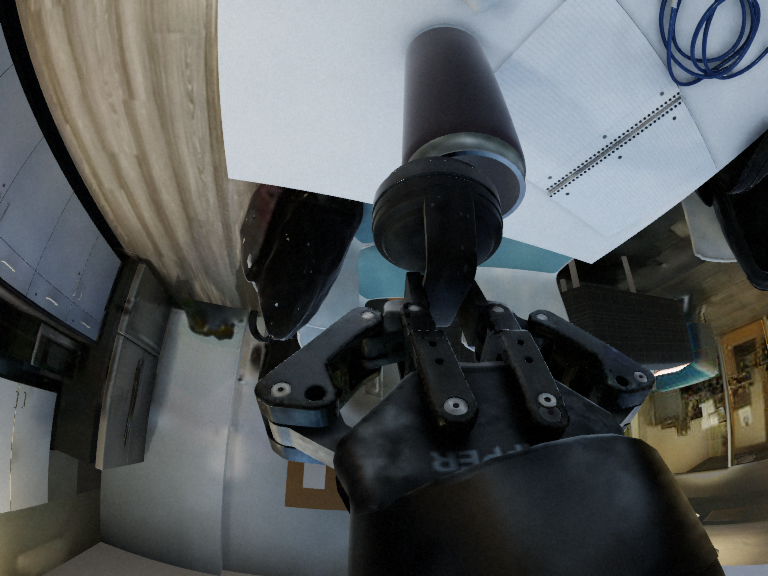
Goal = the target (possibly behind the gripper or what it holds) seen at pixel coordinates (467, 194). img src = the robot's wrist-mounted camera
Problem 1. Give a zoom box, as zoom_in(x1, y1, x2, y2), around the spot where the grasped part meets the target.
zoom_in(250, 100, 590, 440)
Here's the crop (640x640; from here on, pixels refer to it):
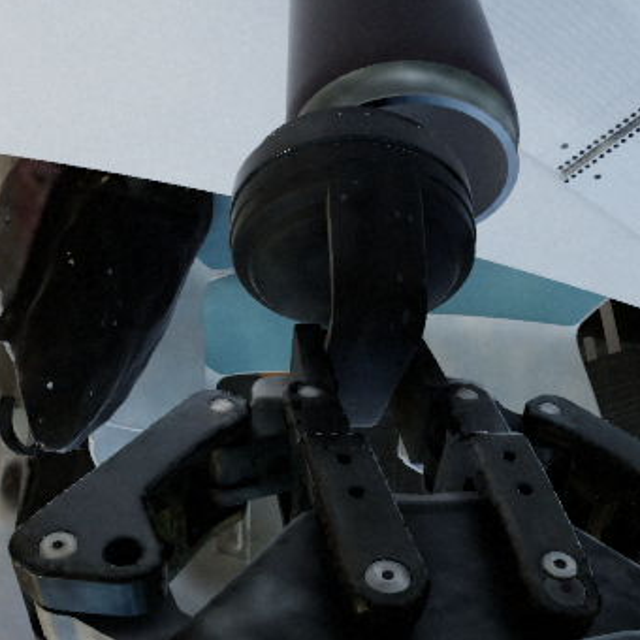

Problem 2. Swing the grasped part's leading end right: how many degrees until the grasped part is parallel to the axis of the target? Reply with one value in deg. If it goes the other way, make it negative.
1

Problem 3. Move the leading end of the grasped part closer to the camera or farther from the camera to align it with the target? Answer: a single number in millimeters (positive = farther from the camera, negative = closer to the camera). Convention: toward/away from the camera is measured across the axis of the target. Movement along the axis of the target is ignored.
5

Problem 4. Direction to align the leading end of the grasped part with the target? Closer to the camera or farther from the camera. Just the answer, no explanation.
Farther

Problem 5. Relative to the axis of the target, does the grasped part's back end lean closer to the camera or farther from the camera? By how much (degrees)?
Closer, 4 degrees

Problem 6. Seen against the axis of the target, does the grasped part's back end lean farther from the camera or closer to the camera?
Closer
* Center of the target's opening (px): (408, 178)
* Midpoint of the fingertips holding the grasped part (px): (351, 356)
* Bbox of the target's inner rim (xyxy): [307, 103, 508, 237]
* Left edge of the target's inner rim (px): (307, 185)
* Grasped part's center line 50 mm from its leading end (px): (355, 314)
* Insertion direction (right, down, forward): [0.06, -0.90, 0.43]
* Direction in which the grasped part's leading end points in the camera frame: [0.06, -0.87, 0.48]

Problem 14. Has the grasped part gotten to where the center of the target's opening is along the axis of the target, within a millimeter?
No
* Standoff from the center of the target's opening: 7 mm
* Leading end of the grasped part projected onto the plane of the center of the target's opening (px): (349, 171)
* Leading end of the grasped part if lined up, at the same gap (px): (410, 194)
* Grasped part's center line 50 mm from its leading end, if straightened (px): (355, 319)
